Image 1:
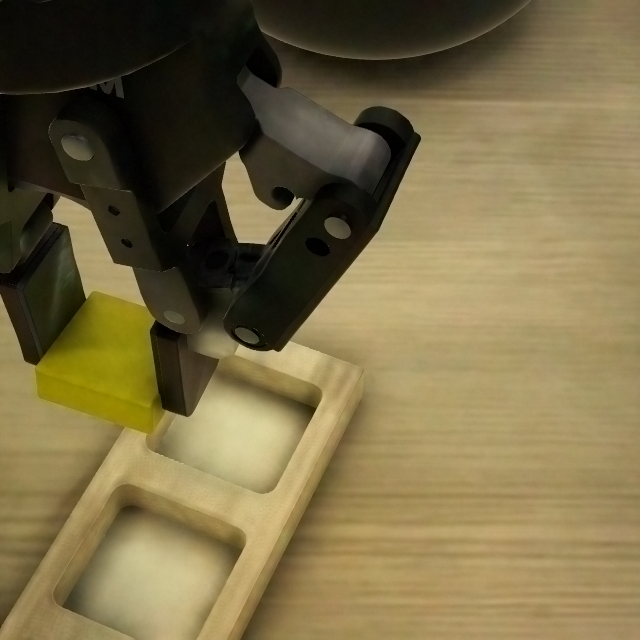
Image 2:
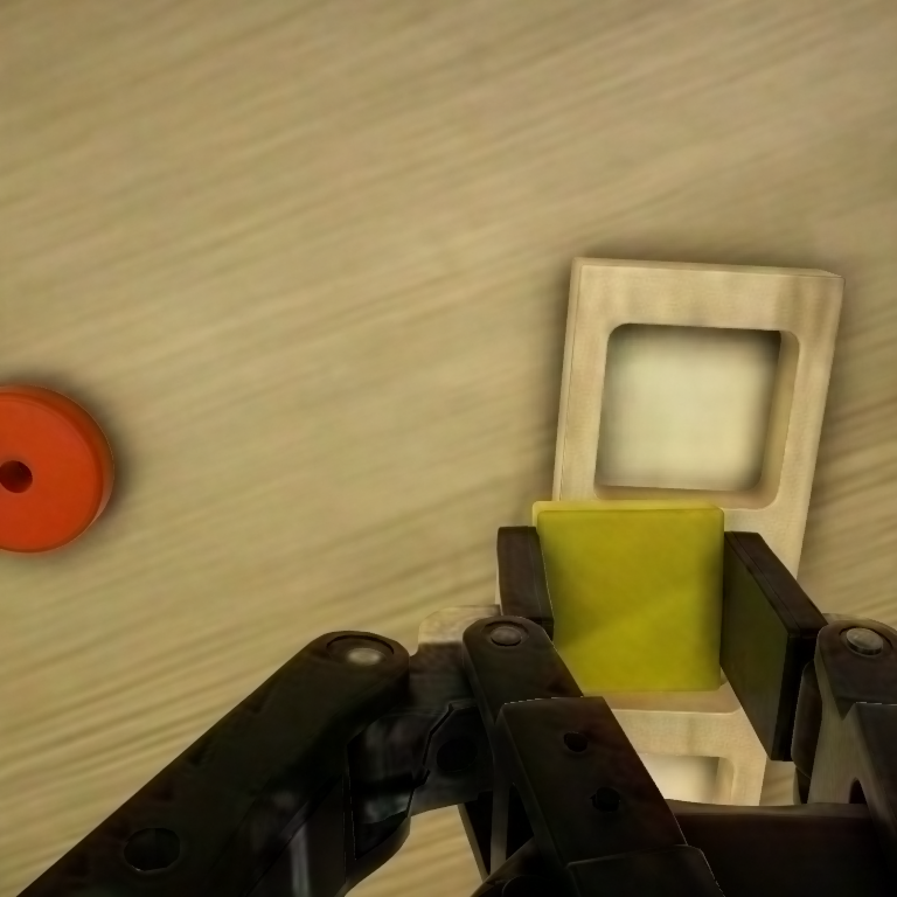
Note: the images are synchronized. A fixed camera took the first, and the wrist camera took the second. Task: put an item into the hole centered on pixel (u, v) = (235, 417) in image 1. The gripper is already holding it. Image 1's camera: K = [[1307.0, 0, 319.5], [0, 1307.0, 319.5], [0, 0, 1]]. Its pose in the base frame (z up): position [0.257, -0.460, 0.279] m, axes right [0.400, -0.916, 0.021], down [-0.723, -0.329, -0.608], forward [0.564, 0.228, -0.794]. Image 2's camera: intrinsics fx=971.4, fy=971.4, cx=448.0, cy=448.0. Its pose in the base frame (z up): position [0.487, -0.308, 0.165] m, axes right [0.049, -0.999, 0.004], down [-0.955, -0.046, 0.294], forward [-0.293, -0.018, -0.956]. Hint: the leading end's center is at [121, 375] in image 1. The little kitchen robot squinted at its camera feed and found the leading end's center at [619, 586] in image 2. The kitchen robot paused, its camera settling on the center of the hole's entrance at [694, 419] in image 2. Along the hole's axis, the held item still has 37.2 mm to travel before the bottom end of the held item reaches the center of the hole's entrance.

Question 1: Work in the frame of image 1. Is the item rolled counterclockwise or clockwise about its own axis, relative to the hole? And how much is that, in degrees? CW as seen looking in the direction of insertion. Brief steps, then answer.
Across its leading end, its midline runs from [65, 357] to [178, 394]
Matched to the hole, that would run from [67, 355] to [176, 396]
So it's rolled about 3° counterclockwise
So: counterclockwise, 3°
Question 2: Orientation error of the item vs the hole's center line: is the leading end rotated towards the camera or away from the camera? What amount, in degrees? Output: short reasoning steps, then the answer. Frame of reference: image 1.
Leading end at [121, 375]
10 mm back along its center line: [120, 347]
If it were straight, that would be at [117, 352]
The difference has a component of 4.9 px away from the camera
At about 3.23 px/mm, that's 4.9 / 3.23 = 1.5 mm
Its back end leans asin(1.5 / 10) = 9° that way, so its leading end points towards the camera
So: towards, 9°
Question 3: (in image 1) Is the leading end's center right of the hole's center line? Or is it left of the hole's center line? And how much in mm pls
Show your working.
Leading end at [121, 375], hole at [235, 417]
Gap along the axis ≈ 37.2 mm
Pushed straight in, it lands at [135, 452]
Its miss has a component of 103.4 px left
Scale that way ≈ 3.59 px/mm
Offset = 103.4 / 3.59 = 28.8 mm
So: left, 28.8 mm
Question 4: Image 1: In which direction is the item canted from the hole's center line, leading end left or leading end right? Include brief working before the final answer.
Leading end at [121, 375]
10 mm back along its center line: [120, 347]
If it were straight, that would be at [117, 352]
The difference has a component of 3.7 px right
At about 4.06 px/mm, that's 3.7 / 4.06 = 0.9 mm
Its back end leans asin(0.9 / 10) = 5° that way, so its leading end points left
So: left
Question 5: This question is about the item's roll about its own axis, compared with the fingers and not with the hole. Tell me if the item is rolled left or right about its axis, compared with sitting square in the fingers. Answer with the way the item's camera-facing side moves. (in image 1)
right
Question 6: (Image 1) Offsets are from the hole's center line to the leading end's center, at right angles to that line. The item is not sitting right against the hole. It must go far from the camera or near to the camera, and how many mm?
Far from the camera, by 7.6 mm.
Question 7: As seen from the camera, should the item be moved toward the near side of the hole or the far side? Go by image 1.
far
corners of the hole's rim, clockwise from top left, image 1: [203, 343], [327, 389], [269, 498], [139, 446]
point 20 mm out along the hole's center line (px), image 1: [232, 376]
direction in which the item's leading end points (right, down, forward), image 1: [-0.09, 0.73, 0.68]
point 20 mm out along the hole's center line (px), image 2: [720, 447]
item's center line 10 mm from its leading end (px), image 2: [629, 601]
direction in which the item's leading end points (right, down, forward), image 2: [-0.01, -0.12, 0.99]
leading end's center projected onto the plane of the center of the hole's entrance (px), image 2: [589, 512]
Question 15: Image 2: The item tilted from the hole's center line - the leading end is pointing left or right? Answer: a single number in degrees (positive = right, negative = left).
0
